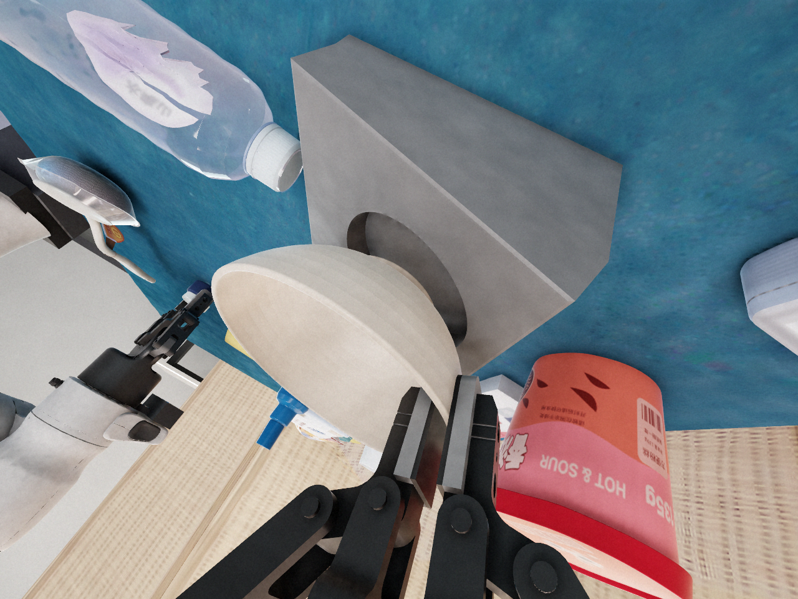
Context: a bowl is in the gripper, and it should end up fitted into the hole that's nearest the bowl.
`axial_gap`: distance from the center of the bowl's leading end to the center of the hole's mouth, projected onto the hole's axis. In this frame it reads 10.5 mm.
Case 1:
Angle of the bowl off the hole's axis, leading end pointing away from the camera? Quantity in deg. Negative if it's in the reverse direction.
12
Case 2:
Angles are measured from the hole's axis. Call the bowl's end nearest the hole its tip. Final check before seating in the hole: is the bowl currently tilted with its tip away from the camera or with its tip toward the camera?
It is tilted with its tip 12° away from the camera.
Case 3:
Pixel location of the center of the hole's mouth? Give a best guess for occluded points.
(399, 285)
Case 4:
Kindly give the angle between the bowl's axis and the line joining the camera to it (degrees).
56°
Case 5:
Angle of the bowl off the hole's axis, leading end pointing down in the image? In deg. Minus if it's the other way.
-11
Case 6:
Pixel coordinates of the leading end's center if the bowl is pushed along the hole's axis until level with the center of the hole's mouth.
(400, 287)
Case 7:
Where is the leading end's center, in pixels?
(386, 298)
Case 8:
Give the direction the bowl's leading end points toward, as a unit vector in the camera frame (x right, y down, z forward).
[0.50, -0.65, 0.58]
